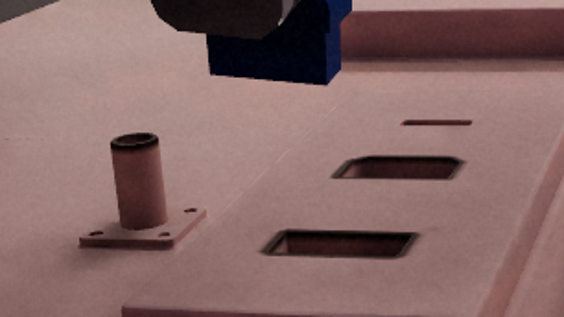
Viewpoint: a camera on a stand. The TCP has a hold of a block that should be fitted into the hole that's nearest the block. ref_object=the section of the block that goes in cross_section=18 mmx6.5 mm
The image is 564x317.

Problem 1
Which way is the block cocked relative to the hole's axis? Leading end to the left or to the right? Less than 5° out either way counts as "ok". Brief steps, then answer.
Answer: Leading end at x=275, y=71
10 mm back along its center line: x=271, y=6
If it were straight, that would be at x=269, y=3
The difference has a component of 2.3 px to the right
At about 7.12 px/mm, that's 2.3 / 7.12 = 0.3 mm
Its back end leans asin(0.3 / 10) = 2° that way, so its leading end points to the left
Answer: ok
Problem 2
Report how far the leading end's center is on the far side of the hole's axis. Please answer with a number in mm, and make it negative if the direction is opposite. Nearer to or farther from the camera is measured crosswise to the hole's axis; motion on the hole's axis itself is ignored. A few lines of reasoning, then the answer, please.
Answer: Leading end at x=275, y=71, hole at x=340, y=243
Gap along the axis ≈ 27.4 mm
Pushed straight in, it lands at x=292, y=250
Its miss has a component of 2.5 px nearer to the camera
Scale that way ≈ 2.37 px/mm
Offset = 2.5 / 2.37 = 1.1 mm
Answer: -1.1
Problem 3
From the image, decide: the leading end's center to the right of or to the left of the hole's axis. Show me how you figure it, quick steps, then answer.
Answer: Leading end at x=275, y=71, hole at x=340, y=243
Gap along the axis ≈ 27.4 mm
Pushed straight in, it lands at x=292, y=250
Its miss has a component of 48.3 px to the left
Scale that way ≈ 6.7 px/mm
Offset = 48.3 / 6.7 = 7.2 mm
Answer: Left
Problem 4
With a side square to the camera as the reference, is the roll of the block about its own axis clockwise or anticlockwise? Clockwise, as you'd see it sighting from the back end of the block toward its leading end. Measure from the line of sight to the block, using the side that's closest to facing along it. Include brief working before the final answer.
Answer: Across its leading end, its midline runs from x=218, y=66 to x=334, y=77
Square to the camera, that would run from x=213, y=75 to x=337, y=68
So it's rolled about 22° clockwise
Answer: Clockwise
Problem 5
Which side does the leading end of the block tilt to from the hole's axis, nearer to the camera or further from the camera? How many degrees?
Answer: Further, 10°
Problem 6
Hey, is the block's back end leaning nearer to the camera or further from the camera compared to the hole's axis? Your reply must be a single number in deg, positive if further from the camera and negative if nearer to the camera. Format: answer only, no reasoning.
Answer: -10
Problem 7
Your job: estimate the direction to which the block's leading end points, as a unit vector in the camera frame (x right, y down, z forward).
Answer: [0.01, 0.91, 0.42]
